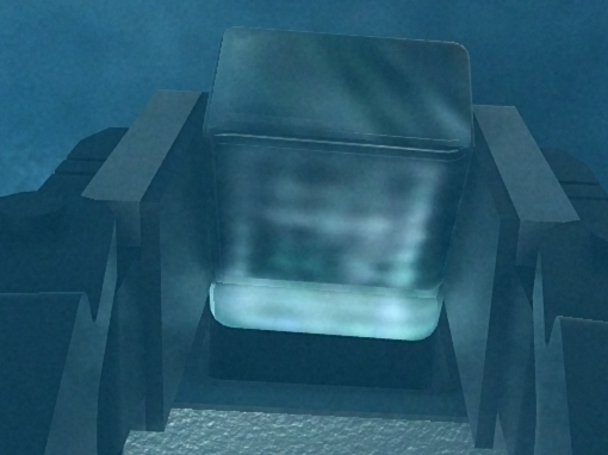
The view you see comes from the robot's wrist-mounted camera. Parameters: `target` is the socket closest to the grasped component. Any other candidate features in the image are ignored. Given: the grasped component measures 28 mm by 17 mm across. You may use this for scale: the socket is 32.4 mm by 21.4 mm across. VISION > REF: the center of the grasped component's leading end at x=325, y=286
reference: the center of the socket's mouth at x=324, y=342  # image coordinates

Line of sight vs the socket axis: 60°
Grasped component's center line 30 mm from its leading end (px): x=339, y=123
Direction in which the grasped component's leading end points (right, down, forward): [-0.05, 0.65, 0.76]
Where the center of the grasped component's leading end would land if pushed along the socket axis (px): x=321, y=358
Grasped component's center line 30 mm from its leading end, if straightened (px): x=340, y=57
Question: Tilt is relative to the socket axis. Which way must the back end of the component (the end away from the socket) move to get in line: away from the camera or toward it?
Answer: Away from the camera
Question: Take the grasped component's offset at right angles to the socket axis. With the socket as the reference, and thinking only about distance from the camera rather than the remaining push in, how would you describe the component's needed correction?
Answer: Further from the camera
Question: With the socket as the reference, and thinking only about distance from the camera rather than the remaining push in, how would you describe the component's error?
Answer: Closer to the camera than the target
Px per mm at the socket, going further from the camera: 3.7
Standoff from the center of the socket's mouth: 10.5 mm
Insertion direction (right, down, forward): [-0.06, 0.93, 0.35]
